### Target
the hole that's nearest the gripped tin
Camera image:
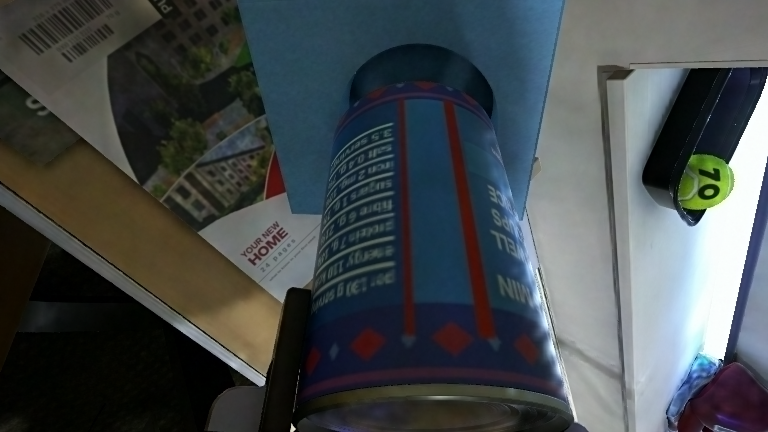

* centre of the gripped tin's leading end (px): (412, 151)
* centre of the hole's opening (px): (416, 128)
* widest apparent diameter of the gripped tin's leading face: 162 px
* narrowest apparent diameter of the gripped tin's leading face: 122 px
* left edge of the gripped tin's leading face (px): (332, 147)
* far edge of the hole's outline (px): (405, 194)
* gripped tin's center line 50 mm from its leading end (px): (418, 241)
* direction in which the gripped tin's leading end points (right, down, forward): [0.01, -0.78, 0.62]
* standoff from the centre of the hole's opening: 17.5 mm
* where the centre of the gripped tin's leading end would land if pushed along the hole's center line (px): (415, 135)
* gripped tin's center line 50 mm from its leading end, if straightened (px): (401, 216)
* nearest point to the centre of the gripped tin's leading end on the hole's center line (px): (413, 144)
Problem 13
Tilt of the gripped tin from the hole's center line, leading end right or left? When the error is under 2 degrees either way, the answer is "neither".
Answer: left
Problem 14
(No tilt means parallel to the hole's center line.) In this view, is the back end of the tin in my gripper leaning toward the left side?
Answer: No
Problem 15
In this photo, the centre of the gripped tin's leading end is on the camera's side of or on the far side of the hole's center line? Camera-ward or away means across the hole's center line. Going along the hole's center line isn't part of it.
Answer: far side
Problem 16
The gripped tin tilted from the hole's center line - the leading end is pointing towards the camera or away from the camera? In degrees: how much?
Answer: towards, 14 degrees
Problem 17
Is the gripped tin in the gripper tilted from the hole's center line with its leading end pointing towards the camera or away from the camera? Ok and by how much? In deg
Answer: towards, 14 degrees
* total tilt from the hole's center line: 17 degrees
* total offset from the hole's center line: 3.8 mm
